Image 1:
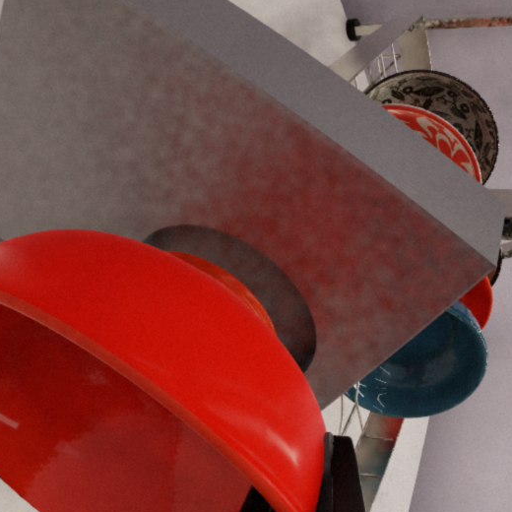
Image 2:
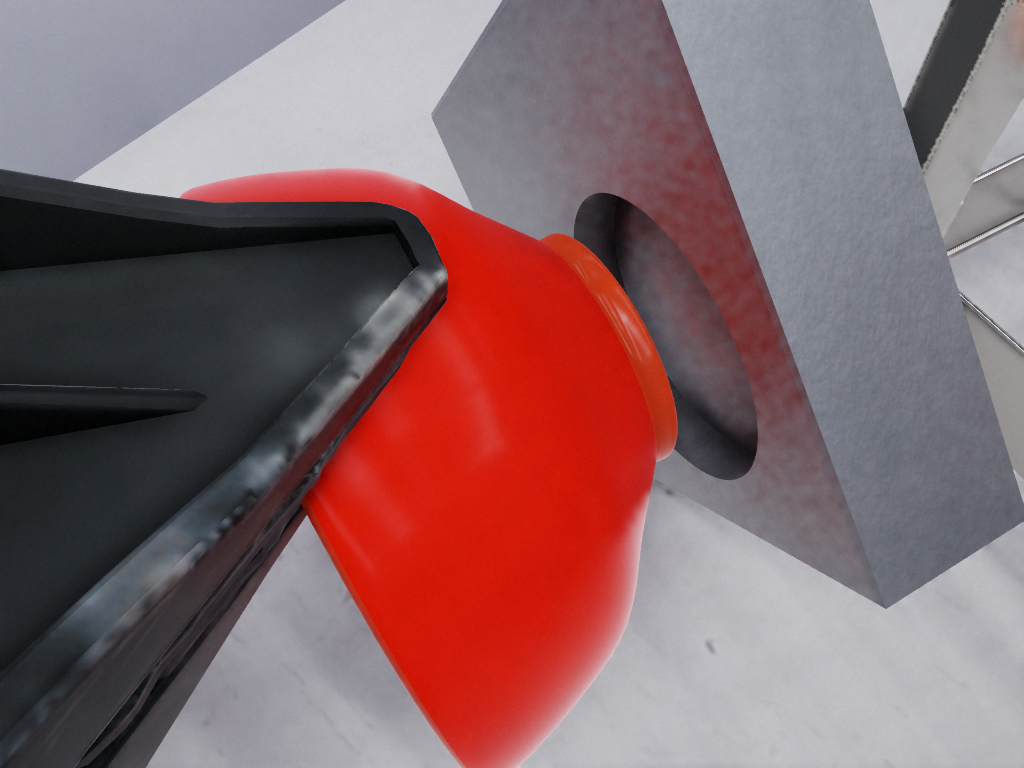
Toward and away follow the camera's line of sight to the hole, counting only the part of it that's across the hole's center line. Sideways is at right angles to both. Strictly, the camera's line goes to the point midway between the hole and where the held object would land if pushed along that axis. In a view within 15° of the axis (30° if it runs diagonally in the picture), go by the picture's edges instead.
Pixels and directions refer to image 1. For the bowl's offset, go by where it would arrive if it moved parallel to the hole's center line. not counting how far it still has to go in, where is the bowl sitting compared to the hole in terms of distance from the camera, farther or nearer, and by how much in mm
nearer, 2.7 mm
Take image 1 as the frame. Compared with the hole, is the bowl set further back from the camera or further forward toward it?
Further forward
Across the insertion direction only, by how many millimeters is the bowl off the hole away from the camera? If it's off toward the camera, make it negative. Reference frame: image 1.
-2.7 mm
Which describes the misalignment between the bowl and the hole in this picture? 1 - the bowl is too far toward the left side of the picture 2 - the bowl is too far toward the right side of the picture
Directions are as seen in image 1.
1
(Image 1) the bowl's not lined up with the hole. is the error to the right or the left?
to the left
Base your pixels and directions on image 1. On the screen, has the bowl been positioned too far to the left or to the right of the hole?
It has been positioned too far to the left.
